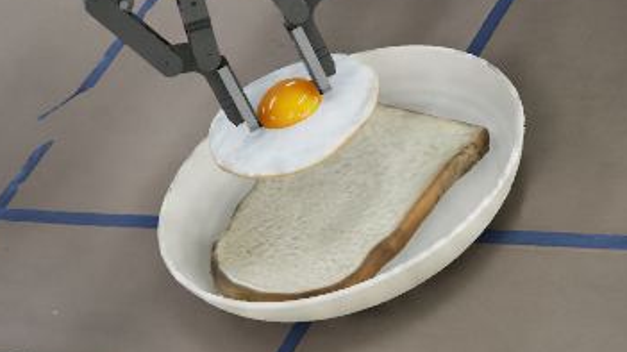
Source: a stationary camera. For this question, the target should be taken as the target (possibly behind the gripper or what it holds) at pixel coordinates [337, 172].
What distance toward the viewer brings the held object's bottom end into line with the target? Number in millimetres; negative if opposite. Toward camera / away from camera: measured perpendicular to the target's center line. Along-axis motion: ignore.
+8.2

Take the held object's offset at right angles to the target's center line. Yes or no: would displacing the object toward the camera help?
Yes
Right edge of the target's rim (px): [509, 91]
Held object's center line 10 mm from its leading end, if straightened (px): [290, 105]

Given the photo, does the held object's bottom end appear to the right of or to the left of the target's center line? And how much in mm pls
7.1 mm left

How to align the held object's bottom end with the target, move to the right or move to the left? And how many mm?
7.1 mm right
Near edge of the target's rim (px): [386, 274]
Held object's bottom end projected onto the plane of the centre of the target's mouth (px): [320, 169]
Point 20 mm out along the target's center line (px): [323, 142]
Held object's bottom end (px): [297, 120]
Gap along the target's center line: 33.4 mm
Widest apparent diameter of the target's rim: 378 px
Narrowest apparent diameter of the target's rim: 213 px
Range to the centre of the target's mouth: 160.1 cm

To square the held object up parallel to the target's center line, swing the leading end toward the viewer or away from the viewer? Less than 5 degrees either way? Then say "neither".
neither
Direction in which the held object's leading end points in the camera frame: [0.37, 0.74, 0.56]
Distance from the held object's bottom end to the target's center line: 10.9 mm
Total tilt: 1 degree
